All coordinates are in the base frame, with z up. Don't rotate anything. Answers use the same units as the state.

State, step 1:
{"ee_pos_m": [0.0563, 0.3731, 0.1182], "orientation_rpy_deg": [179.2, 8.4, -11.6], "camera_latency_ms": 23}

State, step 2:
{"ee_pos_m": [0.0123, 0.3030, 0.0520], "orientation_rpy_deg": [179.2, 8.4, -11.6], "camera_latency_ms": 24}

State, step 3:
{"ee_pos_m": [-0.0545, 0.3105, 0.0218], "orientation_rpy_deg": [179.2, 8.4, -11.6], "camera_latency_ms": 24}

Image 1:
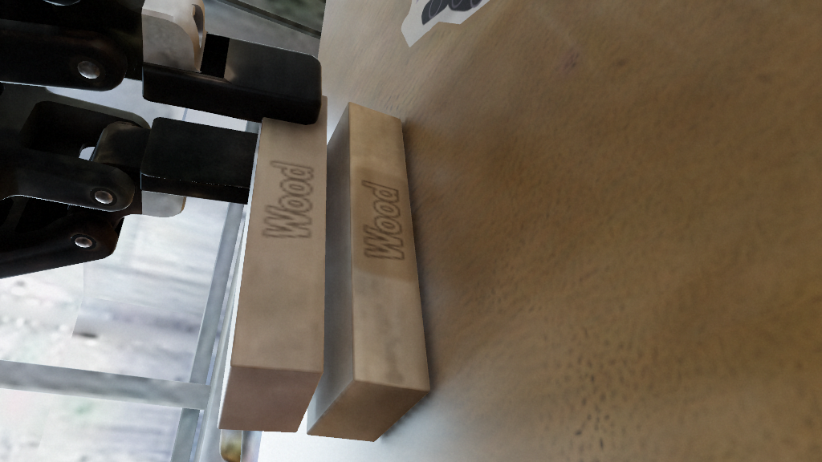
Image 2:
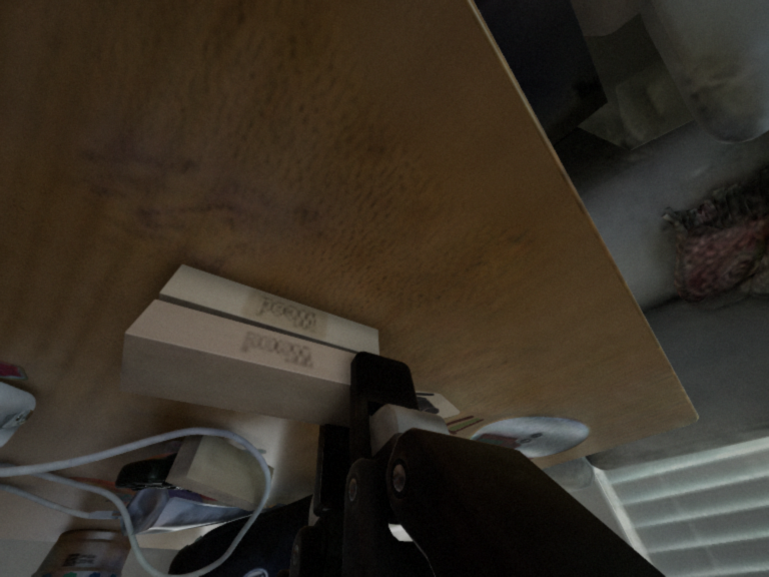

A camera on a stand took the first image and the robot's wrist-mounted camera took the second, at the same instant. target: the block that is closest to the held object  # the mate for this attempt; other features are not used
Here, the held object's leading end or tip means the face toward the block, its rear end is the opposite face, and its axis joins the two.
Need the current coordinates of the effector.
[-0.0545, 0.3105, 0.0218]
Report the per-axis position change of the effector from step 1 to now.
[-0.1108, -0.0626, -0.0964]
